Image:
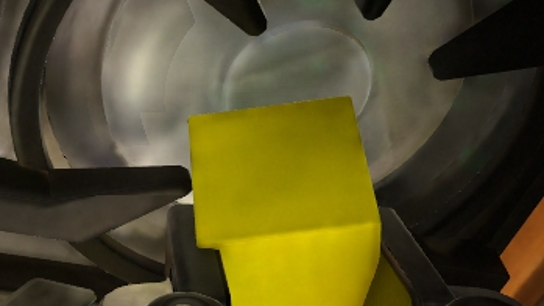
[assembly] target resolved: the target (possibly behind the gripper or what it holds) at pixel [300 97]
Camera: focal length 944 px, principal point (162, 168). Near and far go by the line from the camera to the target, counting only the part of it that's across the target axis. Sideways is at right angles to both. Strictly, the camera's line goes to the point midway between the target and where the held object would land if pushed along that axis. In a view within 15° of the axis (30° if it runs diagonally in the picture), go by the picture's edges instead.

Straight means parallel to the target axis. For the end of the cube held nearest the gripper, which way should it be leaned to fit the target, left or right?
right

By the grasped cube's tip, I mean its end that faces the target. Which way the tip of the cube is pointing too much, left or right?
It points too much to the right.

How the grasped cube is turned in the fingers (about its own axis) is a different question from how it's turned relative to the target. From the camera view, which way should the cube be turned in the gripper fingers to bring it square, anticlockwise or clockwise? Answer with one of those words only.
clockwise

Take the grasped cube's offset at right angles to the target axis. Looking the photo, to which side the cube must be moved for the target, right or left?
Right

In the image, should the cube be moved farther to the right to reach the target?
Yes

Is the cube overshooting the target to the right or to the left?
left

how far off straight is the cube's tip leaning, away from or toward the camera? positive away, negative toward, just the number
-6.2°

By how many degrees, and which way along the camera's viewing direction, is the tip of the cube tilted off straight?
6.2° toward the camera
